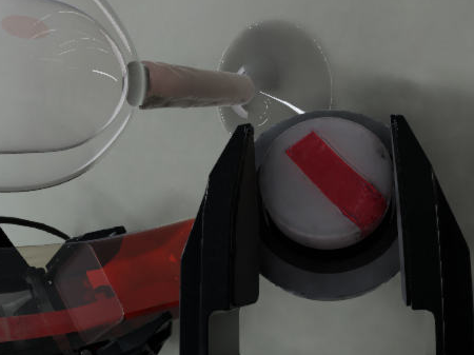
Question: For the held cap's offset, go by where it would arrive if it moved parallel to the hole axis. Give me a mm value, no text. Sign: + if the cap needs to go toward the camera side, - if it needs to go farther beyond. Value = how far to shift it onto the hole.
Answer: 1.9
